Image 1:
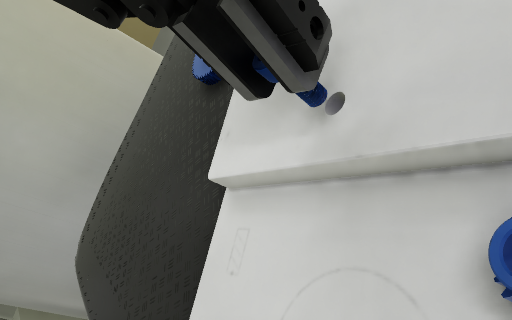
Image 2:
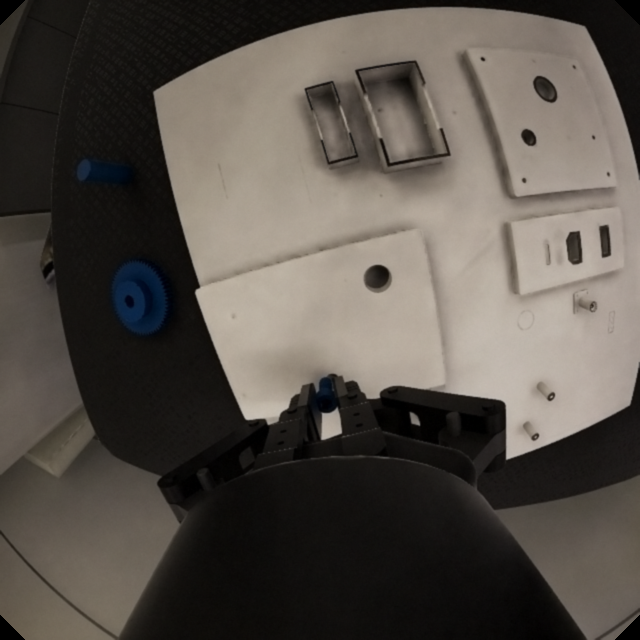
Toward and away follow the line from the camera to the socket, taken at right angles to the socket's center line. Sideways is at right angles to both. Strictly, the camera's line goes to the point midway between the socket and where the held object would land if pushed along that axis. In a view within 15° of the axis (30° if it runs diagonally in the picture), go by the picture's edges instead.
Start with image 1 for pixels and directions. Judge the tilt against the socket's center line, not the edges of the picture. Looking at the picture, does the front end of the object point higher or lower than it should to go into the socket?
lower

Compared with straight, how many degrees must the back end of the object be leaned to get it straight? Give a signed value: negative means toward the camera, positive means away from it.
+6°

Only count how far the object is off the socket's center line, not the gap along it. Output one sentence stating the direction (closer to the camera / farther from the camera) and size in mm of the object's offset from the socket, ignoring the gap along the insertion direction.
The object is 4.0 mm farther from the camera.
